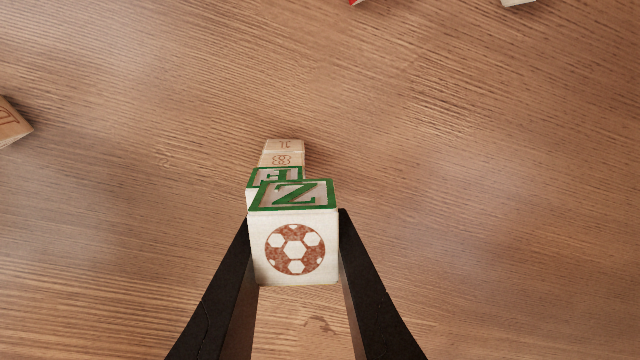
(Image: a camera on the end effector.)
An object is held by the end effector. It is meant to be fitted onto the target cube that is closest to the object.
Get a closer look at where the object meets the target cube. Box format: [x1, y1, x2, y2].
[180, 110, 380, 310]
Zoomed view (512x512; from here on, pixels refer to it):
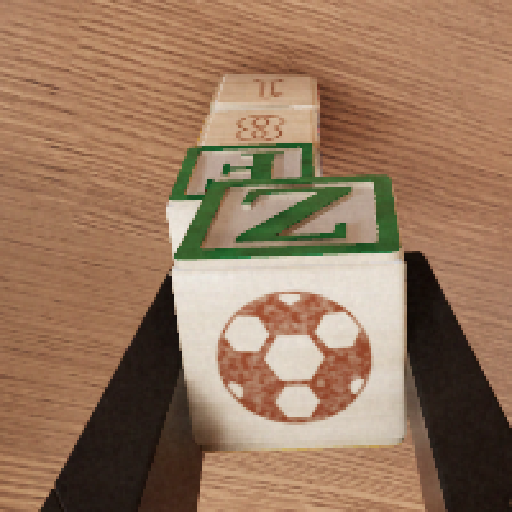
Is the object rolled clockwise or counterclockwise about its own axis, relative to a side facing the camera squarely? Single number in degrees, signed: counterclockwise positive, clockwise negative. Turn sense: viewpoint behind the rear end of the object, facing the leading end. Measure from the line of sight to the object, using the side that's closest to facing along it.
10
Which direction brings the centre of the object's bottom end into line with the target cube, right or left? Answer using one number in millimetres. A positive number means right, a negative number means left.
-10.9
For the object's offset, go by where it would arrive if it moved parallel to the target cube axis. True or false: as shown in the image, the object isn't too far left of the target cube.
True
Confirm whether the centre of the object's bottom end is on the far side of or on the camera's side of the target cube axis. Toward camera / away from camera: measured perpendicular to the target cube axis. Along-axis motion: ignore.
Camera's side
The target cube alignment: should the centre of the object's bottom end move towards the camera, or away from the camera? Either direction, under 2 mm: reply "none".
Away
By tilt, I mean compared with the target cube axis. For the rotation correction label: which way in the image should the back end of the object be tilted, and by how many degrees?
Right, 4°
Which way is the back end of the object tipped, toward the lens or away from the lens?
Toward the lens
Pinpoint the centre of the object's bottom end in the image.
(307, 258)
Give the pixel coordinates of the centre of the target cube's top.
(247, 264)
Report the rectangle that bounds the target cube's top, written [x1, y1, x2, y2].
[164, 195, 322, 329]
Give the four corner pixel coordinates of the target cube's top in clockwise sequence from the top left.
(164, 202), (317, 195), (322, 321), (181, 329)
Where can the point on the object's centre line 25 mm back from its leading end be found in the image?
(296, 340)
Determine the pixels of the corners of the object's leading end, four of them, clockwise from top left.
(210, 179), (392, 173), (396, 331), (228, 337)
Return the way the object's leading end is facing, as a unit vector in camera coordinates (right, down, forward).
[-0.01, -0.34, 0.94]
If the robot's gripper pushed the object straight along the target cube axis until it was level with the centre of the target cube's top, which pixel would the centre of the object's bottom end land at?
(305, 201)
